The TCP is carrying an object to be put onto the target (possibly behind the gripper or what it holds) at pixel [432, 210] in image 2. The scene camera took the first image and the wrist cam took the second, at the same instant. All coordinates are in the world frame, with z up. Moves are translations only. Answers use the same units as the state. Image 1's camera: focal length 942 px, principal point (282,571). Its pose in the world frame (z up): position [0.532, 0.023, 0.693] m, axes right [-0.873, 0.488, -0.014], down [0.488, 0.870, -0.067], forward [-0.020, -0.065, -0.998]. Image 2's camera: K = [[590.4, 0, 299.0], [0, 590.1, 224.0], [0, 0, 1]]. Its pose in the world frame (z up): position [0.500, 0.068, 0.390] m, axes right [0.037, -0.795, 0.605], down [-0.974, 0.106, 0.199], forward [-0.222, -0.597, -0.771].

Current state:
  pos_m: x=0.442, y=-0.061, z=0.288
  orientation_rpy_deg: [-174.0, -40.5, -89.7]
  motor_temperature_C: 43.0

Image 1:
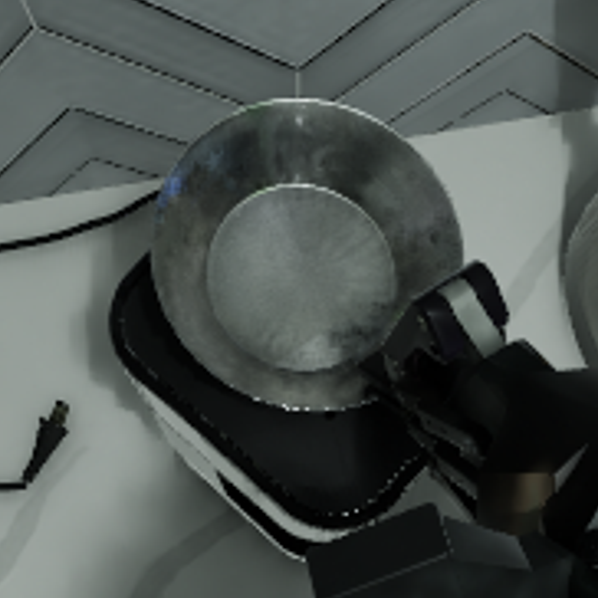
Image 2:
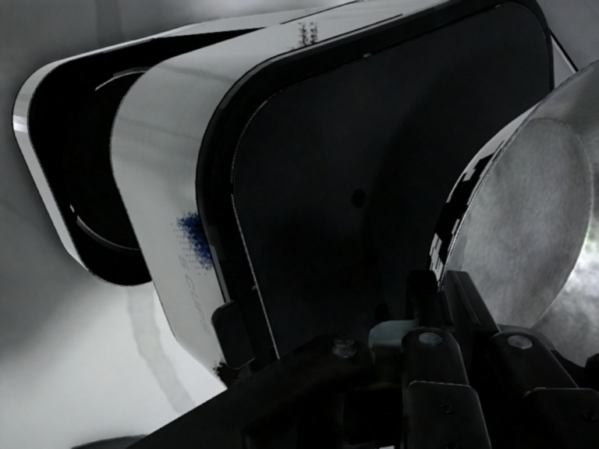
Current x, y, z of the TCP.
x=0.442, y=-0.061, z=0.288

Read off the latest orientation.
[-174.0, -40.5, -89.7]

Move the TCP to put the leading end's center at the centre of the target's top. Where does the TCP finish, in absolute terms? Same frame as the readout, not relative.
x=0.450, y=-0.042, z=0.267

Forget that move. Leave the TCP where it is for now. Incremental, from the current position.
x=0.000, y=0.000, z=0.000
